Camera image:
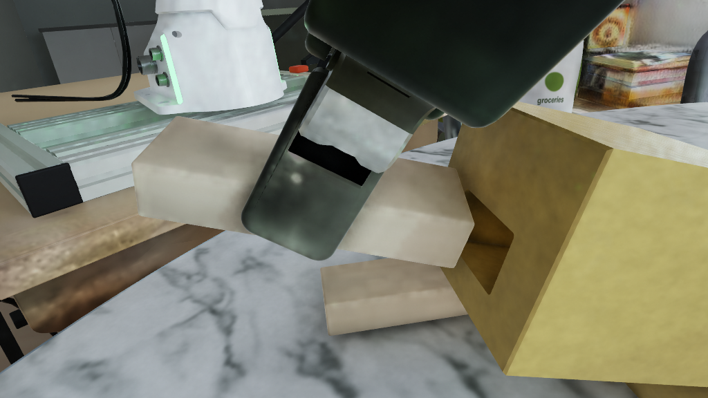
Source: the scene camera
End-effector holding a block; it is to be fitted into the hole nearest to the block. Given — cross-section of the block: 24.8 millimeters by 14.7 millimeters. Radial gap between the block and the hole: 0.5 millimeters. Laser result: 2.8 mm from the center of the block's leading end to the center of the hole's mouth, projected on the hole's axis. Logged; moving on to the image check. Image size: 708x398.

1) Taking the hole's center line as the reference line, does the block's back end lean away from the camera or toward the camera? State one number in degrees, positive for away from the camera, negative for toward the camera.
8
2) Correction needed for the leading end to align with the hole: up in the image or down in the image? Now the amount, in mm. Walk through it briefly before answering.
Leading end at (456, 215), hole at (476, 237)
Gap along the axis ≈ 2.8 mm
Pushed straight in, it lands at (466, 217)
Its miss has a component of 18.0 px up in the image
Scale that way ≈ 3.97 px/mm
Offset = 18.0 / 3.97 = 4.5 mm
So: 4.5 mm down
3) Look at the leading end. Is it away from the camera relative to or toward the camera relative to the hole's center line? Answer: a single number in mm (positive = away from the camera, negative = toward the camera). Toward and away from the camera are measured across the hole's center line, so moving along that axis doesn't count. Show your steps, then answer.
Leading end at (456, 215), hole at (476, 237)
Gap along the axis ≈ 2.8 mm
Pushed straight in, it lands at (466, 217)
Its miss has a component of 13.5 px away from the camera
Scale that way ≈ 1.99 px/mm
Offset = 13.5 / 1.99 = 6.8 mm
So: 6.8
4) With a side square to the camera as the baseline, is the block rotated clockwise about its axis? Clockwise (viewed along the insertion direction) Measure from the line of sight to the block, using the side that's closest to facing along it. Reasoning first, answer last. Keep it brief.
Across its leading end, its midline runs from (446, 237) to (465, 193)
Square to the camera, that would run from (451, 243) to (461, 188)
So it's rolled about 35° clockwise
So: Yes
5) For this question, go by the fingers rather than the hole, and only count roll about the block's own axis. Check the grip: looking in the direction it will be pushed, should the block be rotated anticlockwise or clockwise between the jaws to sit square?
It should be rotated anticlockwise between the jaws.
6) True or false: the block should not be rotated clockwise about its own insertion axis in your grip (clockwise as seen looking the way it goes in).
True
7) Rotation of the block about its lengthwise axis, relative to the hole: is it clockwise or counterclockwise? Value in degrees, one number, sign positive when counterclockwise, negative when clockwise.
-13
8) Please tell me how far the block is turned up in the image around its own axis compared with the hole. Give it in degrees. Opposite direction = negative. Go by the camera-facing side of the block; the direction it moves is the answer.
-13
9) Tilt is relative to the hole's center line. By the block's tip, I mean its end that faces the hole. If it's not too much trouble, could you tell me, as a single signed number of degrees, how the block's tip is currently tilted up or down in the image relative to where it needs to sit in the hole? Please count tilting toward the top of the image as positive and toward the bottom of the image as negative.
-2°
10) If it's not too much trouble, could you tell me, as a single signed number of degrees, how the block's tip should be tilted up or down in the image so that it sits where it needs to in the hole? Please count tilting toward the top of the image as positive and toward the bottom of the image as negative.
+2°
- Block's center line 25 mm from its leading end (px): (361, 198)
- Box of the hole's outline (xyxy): [448, 187, 515, 296]
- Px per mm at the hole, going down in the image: 4.1
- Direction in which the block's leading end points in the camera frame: [0.98, 0.18, 0.08]
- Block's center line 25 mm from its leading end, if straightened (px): (363, 202)
